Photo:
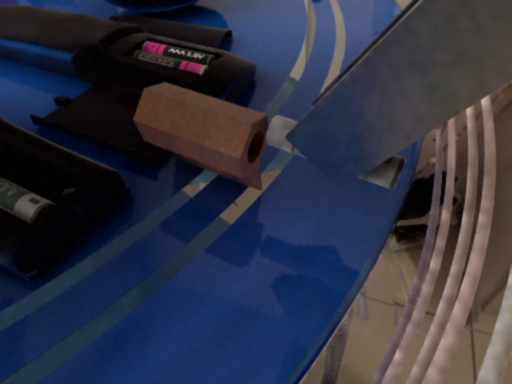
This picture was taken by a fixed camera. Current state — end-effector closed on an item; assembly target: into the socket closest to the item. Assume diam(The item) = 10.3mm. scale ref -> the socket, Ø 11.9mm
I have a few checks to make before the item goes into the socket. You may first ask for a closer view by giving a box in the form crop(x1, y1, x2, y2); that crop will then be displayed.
crop(180, 50, 310, 180)
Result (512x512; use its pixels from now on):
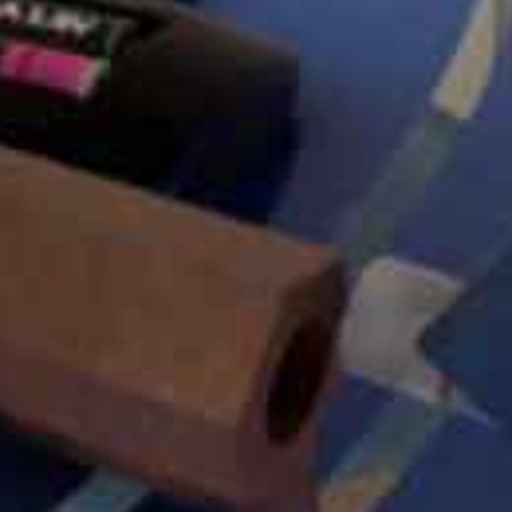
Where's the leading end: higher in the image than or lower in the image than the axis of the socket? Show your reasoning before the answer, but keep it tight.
Leading end at [351, 309], socket at [298, 381]
Gap along the axis ≈ 1.9 mm
Pushed straight in, it lands at [331, 302]
Its miss has a component of 85.4 px up in the image
Scale that way ≈ 11.75 px/mm
Offset = 85.4 / 11.75 = 7.3 mm
=> higher
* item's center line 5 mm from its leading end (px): [404, 327]
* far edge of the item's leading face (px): [367, 316]
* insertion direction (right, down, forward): [-0.89, -0.35, 0.31]
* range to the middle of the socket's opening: 12.8 cm
